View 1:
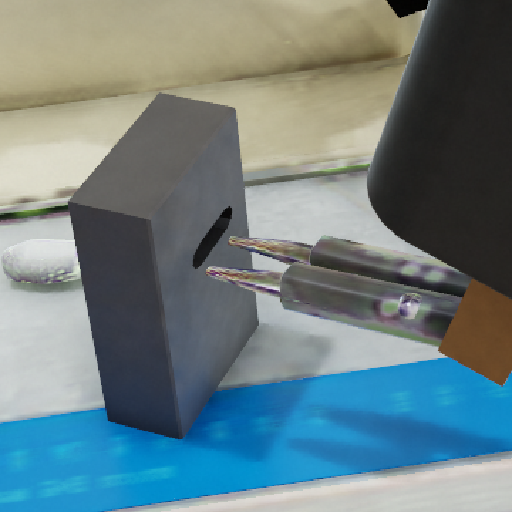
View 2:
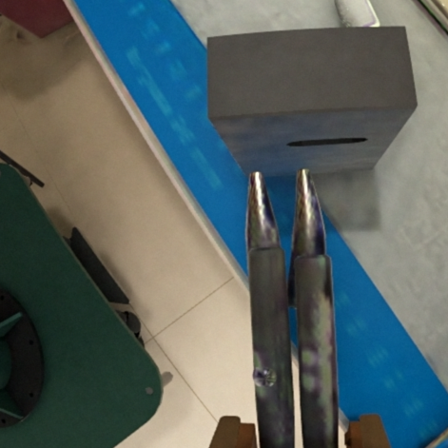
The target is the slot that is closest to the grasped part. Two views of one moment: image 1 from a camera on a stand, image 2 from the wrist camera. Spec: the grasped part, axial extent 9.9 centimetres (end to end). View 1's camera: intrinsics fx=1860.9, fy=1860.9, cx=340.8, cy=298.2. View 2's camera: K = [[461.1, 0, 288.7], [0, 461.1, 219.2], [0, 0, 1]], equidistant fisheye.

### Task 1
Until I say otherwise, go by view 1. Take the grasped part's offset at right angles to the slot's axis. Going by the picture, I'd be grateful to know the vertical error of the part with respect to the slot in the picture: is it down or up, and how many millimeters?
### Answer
Down, 3.1 mm
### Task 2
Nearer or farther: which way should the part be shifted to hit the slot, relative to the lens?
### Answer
Farther
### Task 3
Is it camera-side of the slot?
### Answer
Yes.
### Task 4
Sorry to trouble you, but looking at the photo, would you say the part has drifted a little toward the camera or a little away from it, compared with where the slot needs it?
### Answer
toward
